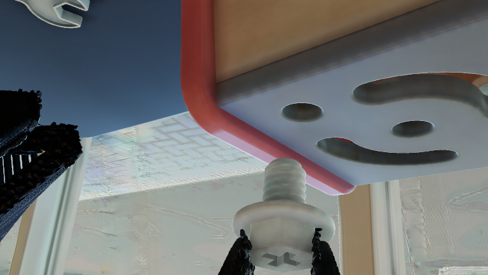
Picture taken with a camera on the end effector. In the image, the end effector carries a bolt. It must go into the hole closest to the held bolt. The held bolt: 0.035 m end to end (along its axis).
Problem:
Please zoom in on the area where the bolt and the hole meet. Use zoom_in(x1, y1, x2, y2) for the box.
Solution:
zoom_in(150, 5, 420, 275)
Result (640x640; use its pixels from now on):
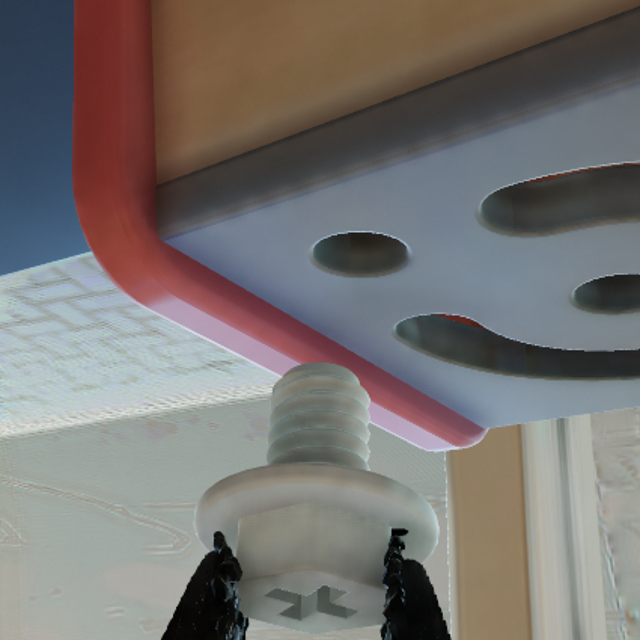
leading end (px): (318, 385)
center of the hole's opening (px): (360, 254)
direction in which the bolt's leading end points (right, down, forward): [0.09, -0.79, 0.60]
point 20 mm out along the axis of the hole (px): (359, 369)
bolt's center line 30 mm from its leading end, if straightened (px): (313, 583)
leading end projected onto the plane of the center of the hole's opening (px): (321, 248)

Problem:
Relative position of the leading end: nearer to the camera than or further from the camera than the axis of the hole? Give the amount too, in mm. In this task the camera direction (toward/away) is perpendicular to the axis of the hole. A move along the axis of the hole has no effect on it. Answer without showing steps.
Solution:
nearer, 2.3 mm

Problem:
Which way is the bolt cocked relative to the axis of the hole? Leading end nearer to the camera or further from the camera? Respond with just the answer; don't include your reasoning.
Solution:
further

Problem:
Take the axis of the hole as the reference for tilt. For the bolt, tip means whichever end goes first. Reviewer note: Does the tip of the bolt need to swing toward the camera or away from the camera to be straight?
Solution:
The tip needs to swing 15° toward the camera.

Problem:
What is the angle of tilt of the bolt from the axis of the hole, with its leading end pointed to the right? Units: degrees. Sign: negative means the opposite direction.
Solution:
0

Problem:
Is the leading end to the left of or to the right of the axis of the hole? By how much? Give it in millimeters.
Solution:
left, 6.3 mm
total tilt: 15°
